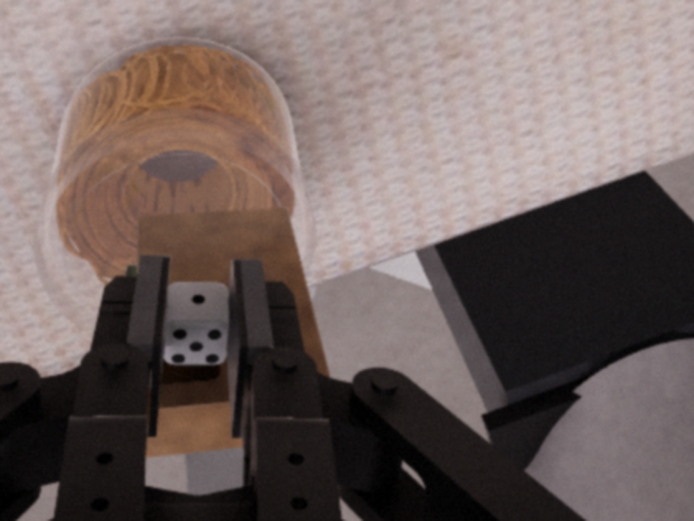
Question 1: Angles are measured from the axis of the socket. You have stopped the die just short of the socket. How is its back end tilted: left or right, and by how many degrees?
Right, 4°
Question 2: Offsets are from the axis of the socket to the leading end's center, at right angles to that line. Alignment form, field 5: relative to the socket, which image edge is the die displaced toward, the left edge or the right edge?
Right edge
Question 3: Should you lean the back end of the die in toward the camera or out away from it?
away
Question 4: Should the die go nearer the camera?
No
